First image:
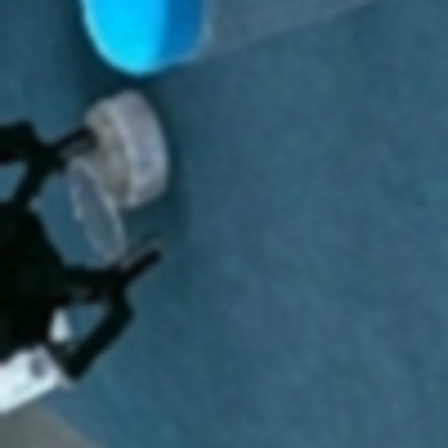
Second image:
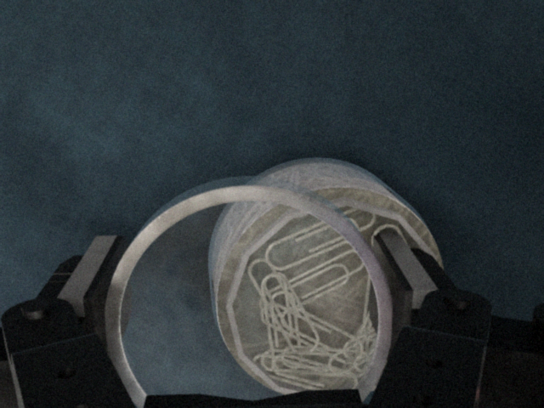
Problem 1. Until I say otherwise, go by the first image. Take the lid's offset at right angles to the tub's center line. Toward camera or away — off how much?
1.5 mm toward the camera.
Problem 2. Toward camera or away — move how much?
1.5 mm away from the camera.
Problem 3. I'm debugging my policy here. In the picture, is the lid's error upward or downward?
Downward
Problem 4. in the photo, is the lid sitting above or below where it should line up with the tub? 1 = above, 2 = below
2
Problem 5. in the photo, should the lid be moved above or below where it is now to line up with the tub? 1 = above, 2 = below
1
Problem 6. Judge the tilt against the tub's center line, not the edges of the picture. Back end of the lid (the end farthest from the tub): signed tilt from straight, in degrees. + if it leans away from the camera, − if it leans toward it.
2°
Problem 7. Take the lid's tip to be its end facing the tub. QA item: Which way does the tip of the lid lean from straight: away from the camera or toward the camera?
The tip leans 2° toward the camera.
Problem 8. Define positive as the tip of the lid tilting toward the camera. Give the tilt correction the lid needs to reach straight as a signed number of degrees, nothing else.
-2
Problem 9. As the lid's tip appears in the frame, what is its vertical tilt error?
Tip tilted up
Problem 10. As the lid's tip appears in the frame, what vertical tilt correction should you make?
Tip tilted down
